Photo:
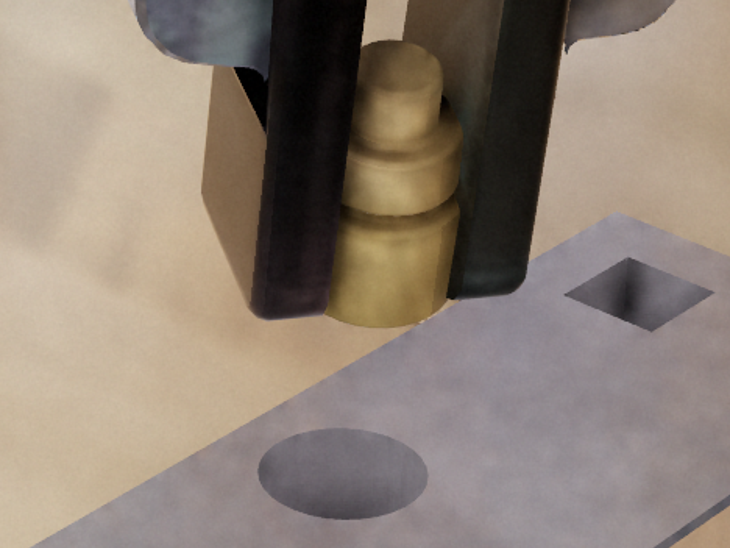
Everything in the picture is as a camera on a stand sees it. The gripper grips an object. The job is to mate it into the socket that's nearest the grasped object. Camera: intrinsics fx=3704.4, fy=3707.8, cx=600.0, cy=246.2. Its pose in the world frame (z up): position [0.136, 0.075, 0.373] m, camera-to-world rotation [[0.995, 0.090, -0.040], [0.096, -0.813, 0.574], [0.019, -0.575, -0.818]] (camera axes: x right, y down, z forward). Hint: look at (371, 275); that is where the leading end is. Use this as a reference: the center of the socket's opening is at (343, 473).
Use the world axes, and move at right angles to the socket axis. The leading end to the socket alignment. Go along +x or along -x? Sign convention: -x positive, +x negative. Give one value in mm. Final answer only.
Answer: 1.8
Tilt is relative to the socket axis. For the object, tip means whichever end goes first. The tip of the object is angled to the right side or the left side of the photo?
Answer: It is angled to the left side.
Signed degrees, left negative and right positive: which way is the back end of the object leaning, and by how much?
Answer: +4.1°
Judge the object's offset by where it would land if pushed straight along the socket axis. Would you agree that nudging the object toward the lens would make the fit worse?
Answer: No
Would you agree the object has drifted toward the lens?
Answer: No
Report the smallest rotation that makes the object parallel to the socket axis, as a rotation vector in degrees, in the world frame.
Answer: [-11, -5, 2]
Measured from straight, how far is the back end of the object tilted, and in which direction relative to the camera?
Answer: 11.4°, toward the camera
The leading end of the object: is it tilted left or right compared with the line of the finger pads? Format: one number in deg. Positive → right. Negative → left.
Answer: 2.1
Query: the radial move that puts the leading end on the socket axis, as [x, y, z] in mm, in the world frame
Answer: [-1.8, -1.6, 0.8]
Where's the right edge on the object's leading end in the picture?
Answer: (455, 283)
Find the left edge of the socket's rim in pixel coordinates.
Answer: (256, 470)
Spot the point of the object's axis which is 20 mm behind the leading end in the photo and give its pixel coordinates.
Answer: (394, 104)
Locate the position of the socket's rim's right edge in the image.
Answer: (429, 475)
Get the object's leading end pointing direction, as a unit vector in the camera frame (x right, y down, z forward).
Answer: [-0.14, 0.76, 0.63]
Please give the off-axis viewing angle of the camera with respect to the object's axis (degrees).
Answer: 50.0°
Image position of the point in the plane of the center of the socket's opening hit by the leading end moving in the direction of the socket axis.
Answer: (364, 465)
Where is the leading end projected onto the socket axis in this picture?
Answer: (349, 283)
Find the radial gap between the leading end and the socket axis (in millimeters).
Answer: 2.5 mm
